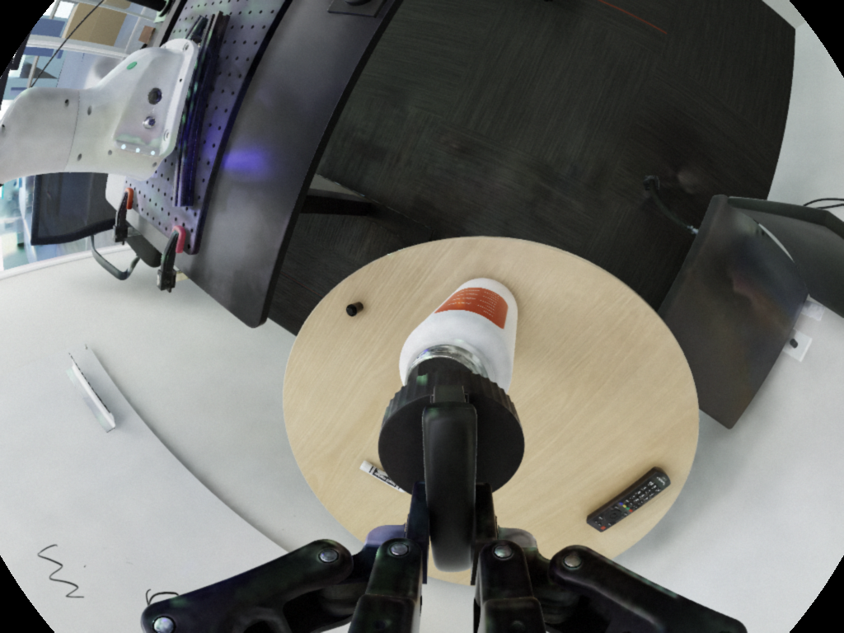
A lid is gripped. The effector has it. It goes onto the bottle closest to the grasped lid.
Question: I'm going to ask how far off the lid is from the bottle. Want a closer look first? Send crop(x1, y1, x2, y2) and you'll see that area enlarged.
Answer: crop(310, 250, 610, 550)
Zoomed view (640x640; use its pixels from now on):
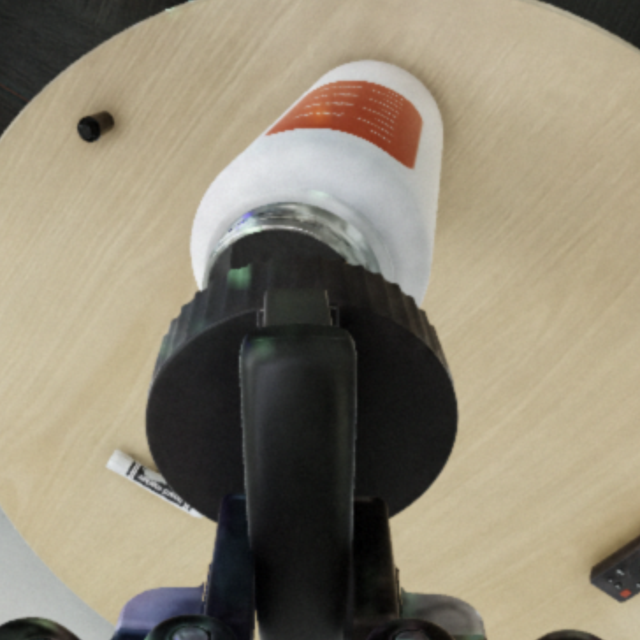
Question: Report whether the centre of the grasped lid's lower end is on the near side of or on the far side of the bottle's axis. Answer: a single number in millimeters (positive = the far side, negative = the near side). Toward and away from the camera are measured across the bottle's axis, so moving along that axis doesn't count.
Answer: -18.4
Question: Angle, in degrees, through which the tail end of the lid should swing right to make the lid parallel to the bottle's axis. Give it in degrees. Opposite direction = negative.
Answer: -13
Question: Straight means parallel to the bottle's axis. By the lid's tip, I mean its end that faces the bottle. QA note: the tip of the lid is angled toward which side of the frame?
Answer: Left
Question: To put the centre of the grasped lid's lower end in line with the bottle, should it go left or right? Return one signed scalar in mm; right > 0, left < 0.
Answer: -13.1
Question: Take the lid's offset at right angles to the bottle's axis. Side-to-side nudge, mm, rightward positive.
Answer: -13.1 mm
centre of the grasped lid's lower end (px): [300, 383]
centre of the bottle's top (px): [283, 305]
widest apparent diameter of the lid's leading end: 286 px
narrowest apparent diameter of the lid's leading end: 232 px
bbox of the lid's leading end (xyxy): [157, 253, 442, 486]
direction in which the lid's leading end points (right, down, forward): [0.07, -0.27, 0.96]
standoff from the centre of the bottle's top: 59.7 mm
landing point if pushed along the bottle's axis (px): [342, 276]
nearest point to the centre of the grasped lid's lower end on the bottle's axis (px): [226, 412]
